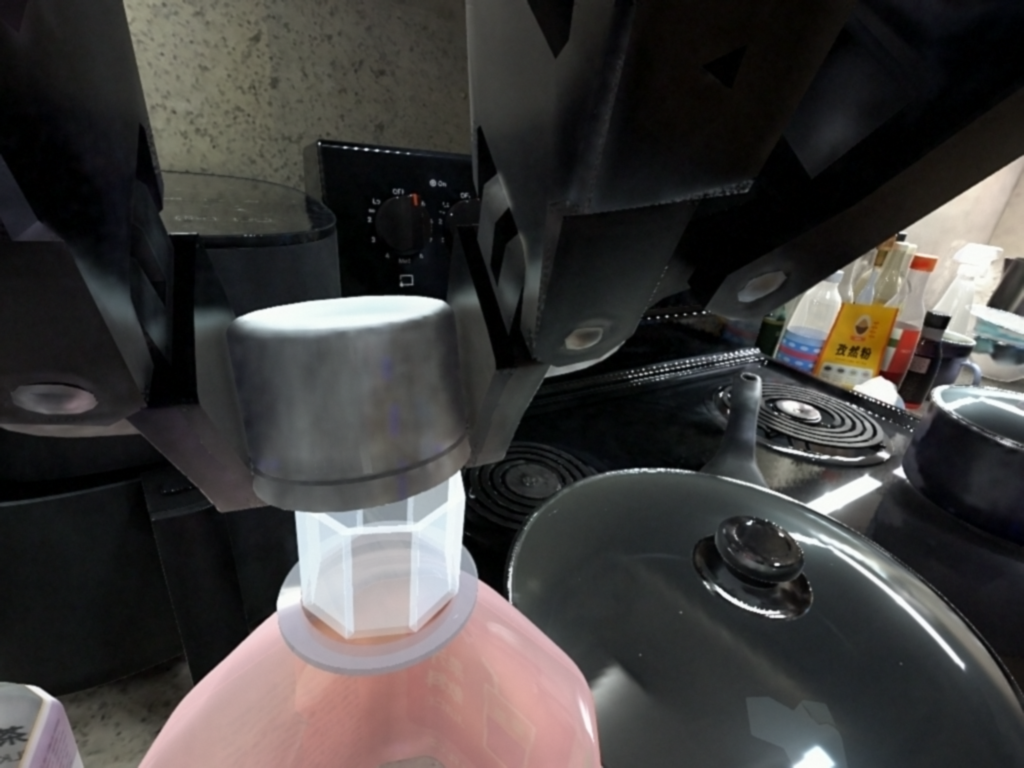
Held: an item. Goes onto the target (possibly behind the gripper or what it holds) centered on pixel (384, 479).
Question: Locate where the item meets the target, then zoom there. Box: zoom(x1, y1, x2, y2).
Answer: zoom(170, 260, 530, 620)
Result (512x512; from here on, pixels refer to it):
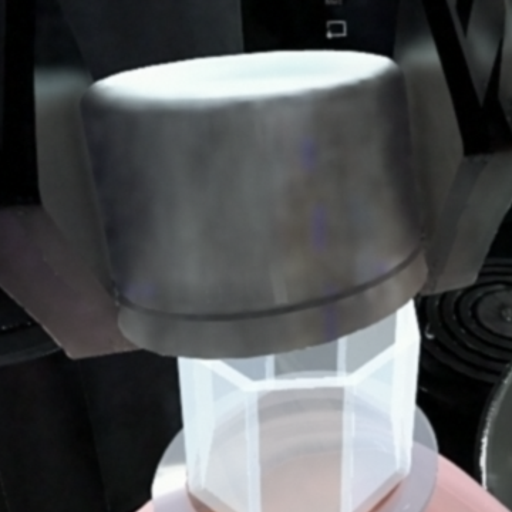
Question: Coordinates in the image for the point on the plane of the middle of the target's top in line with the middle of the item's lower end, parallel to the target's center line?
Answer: [282, 316]
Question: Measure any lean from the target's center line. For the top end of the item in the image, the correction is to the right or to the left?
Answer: right
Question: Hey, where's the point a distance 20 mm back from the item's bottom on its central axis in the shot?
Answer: [255, 103]
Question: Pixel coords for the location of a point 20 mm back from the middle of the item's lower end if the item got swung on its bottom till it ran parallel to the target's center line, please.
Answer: [278, 110]
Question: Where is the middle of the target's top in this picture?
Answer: [305, 312]
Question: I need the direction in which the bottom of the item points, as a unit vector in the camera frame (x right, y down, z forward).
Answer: [0.05, 0.95, 0.30]
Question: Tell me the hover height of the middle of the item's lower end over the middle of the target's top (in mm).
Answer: 4 mm
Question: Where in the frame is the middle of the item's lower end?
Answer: [281, 285]
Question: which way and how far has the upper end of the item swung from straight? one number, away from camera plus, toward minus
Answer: +8°
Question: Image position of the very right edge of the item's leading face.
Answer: [428, 264]
